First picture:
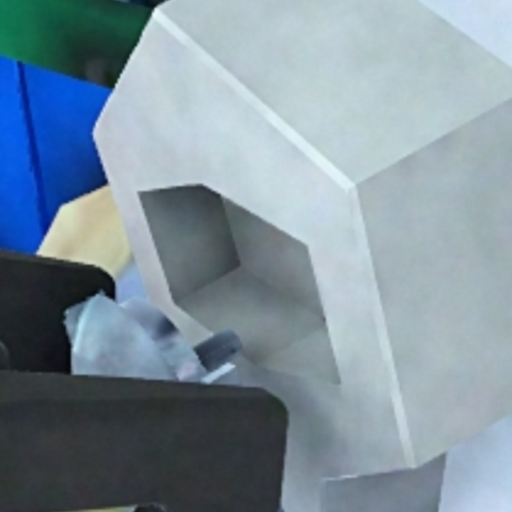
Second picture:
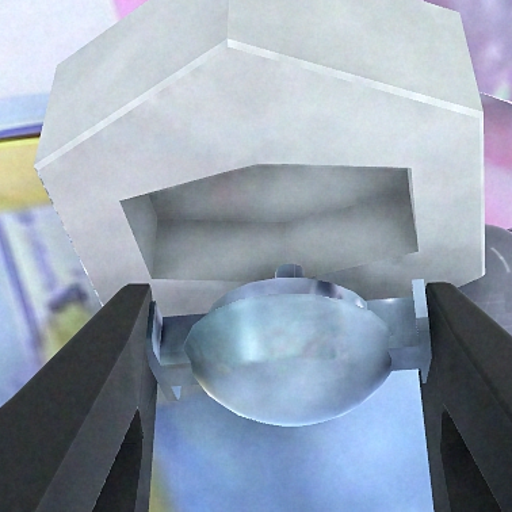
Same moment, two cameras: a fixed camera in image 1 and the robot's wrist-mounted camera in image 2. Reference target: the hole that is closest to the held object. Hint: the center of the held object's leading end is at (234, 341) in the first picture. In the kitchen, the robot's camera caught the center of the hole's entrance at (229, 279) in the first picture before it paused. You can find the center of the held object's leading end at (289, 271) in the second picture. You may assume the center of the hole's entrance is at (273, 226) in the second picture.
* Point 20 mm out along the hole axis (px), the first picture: (71, 367)
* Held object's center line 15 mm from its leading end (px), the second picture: (291, 383)
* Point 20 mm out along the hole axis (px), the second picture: (274, 373)
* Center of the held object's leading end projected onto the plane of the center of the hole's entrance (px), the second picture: (289, 258)
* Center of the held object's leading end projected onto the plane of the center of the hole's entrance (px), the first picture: (249, 332)
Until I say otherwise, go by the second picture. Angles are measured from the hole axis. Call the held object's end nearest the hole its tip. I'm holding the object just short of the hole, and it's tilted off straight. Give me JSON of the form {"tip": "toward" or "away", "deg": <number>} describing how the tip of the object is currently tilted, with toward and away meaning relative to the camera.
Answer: {"tip": "toward", "deg": 3}
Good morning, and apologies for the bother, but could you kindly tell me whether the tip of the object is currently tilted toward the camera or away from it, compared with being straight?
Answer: Toward
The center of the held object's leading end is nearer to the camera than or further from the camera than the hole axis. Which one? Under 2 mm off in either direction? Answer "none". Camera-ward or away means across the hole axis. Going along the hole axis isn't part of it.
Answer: Further
